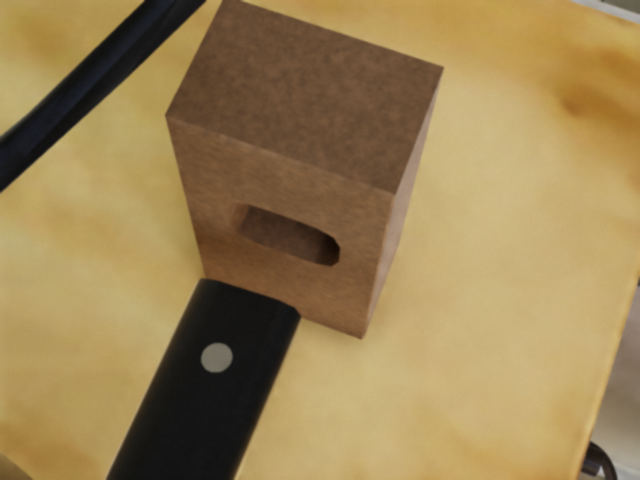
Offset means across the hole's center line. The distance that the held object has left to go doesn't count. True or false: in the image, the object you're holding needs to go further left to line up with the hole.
False
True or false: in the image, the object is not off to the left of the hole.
False
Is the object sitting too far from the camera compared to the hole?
Yes
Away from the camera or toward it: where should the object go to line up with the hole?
Toward it
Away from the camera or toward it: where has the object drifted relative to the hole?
Away from it
